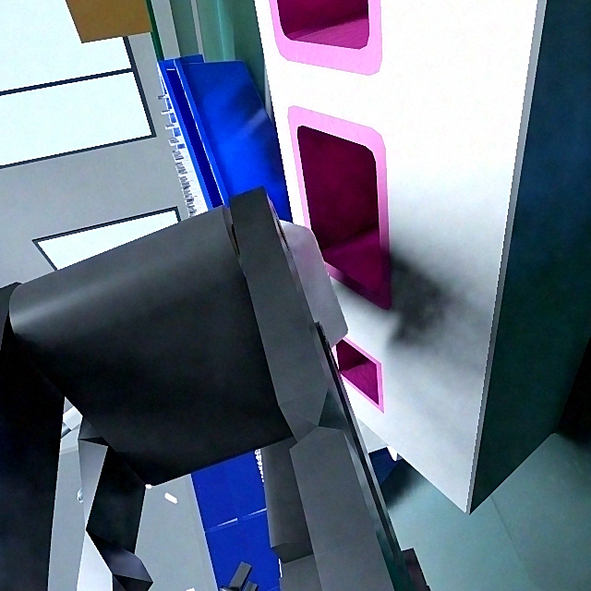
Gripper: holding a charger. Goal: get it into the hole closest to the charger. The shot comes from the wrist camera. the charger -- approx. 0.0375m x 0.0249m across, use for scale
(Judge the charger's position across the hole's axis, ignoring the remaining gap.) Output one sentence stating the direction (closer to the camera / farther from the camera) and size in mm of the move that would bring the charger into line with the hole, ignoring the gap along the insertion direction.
Move it 14.0 mm closer to the camera.

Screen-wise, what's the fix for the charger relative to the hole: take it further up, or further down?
Take it further up on the screen.

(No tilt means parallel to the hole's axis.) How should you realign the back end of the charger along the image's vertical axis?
Tilt it up

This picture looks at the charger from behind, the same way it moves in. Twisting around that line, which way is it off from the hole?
Counterclockwise.
